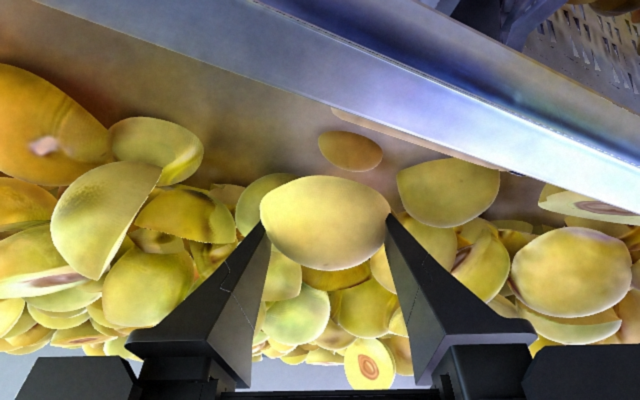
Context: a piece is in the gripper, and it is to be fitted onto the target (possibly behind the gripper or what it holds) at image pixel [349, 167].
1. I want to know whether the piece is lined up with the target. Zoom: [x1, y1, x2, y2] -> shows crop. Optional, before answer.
[250, 120, 430, 300]
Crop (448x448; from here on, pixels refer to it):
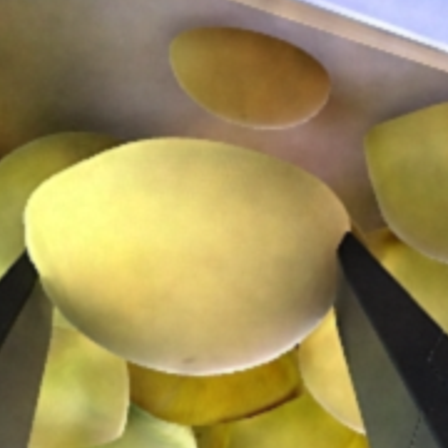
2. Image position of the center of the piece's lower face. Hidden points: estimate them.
(190, 233)
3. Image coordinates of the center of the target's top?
(246, 117)
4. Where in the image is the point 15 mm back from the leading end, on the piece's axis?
(193, 296)
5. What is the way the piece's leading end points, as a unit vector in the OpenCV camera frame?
[-0.04, -0.82, 0.57]
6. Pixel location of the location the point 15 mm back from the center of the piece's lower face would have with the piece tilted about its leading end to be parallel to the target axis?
(183, 302)
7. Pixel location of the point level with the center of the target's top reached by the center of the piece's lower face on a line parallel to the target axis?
(201, 107)
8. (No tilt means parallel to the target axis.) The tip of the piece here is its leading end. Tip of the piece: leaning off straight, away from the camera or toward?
Away
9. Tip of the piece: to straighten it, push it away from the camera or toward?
Toward
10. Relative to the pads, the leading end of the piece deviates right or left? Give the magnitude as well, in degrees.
2 degrees left
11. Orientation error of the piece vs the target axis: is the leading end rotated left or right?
left
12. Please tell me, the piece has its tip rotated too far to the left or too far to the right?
Too far to the left.
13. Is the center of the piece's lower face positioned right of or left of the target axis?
left
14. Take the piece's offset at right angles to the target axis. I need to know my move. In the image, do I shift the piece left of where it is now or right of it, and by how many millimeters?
Right of it, 10 mm
